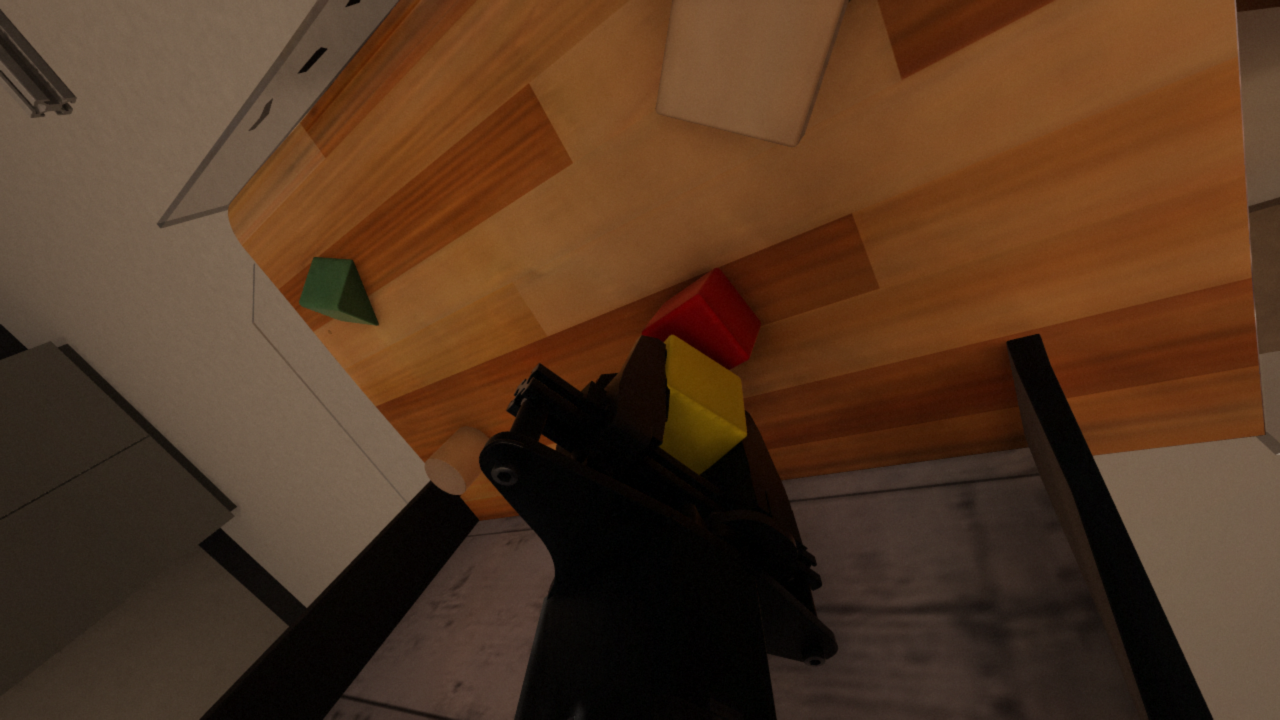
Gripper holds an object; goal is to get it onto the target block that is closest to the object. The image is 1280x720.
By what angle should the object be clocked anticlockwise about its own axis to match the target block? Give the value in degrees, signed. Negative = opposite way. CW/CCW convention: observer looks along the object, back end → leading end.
-13

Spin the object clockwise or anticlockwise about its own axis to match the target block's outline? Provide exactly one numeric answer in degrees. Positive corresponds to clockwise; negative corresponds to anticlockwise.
13

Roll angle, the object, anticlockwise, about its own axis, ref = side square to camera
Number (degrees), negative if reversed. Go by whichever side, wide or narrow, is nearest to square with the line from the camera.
-35

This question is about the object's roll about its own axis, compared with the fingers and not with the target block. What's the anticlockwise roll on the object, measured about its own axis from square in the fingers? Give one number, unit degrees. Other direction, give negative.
6

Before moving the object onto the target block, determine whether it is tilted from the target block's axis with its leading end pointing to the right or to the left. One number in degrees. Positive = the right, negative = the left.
-14

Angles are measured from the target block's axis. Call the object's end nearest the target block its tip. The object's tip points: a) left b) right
a

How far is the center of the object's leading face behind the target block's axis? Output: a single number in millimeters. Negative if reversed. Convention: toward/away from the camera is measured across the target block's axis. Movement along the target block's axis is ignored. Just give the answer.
7

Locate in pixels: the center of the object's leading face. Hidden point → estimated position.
[681, 382]

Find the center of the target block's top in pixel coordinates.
[692, 347]

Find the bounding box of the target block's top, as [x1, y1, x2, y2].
[638, 295, 750, 392]

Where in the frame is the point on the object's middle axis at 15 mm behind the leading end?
[679, 410]

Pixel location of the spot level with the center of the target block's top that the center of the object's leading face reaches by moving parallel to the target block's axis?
[690, 363]

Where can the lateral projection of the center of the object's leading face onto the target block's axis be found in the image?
[682, 365]
